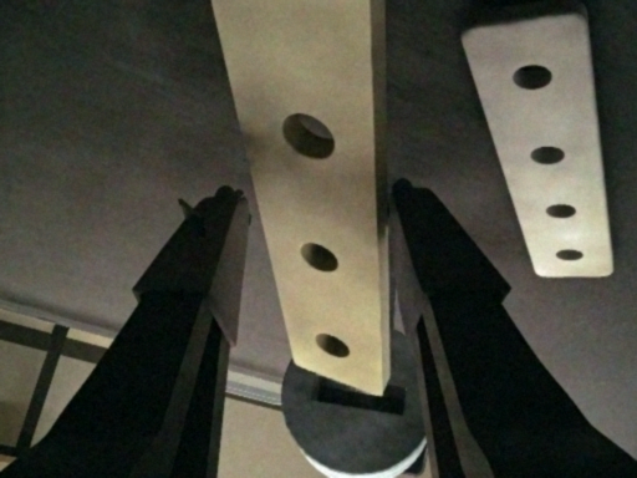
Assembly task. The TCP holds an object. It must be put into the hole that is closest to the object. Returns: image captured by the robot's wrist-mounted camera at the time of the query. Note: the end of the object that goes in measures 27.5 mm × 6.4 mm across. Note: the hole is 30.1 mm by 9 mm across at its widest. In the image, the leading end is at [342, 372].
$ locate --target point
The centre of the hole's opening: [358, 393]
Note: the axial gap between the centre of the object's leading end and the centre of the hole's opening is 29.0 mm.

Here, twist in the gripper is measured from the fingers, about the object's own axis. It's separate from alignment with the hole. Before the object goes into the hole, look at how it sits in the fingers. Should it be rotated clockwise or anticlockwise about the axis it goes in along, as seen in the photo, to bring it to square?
It should be rotated anticlockwise.

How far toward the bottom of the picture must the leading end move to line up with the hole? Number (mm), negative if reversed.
-1

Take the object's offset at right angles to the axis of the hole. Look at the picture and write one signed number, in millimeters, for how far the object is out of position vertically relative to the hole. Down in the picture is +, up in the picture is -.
+1 mm

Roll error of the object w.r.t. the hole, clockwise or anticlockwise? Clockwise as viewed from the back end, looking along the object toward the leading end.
clockwise

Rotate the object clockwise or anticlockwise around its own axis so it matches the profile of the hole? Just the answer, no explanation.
anticlockwise

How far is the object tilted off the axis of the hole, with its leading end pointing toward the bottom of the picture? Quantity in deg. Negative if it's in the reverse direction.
+15

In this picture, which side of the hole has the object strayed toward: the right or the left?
It has strayed toward the left.

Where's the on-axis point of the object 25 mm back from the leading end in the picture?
[337, 324]

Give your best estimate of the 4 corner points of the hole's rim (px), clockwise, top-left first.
[315, 373], [406, 387], [402, 415], [310, 400]

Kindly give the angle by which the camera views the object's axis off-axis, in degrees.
30

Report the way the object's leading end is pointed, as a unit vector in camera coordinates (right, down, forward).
[0.08, 0.65, 0.76]

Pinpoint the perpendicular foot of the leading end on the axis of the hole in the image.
[355, 370]

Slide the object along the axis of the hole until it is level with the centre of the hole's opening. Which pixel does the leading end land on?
[347, 396]

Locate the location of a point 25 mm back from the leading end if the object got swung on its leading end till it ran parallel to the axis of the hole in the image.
[337, 347]

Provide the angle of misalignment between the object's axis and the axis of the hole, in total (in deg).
15
